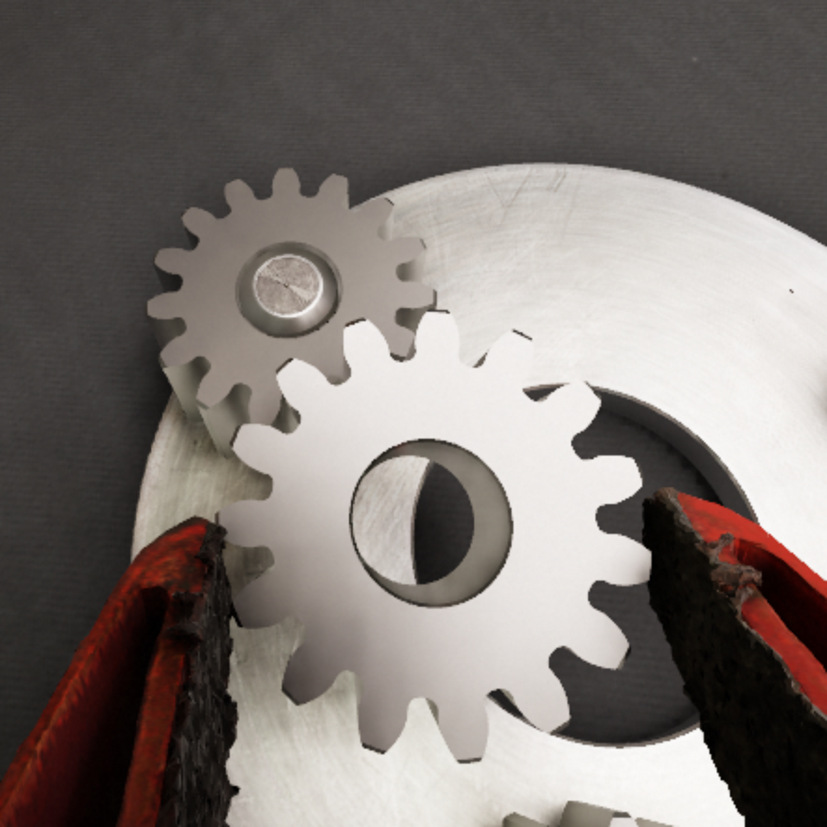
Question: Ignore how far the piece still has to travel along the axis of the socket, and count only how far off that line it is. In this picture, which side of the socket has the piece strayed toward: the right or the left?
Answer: It has strayed toward the left.
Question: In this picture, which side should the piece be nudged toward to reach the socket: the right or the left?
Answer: It should be nudged toward the right.
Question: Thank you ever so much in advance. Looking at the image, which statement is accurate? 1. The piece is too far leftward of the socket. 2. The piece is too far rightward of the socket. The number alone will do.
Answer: 1
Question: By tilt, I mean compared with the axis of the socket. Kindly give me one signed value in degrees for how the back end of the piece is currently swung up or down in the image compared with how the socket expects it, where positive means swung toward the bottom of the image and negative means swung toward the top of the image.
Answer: +12°
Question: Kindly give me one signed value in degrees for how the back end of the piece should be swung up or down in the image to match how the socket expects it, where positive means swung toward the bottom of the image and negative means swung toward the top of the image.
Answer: -12°
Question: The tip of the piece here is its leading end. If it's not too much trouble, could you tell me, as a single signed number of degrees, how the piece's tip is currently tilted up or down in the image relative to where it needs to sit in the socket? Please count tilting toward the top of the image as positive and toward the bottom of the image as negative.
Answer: +12°
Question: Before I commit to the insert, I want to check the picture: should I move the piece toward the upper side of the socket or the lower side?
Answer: Move it toward the upper side in the picture.
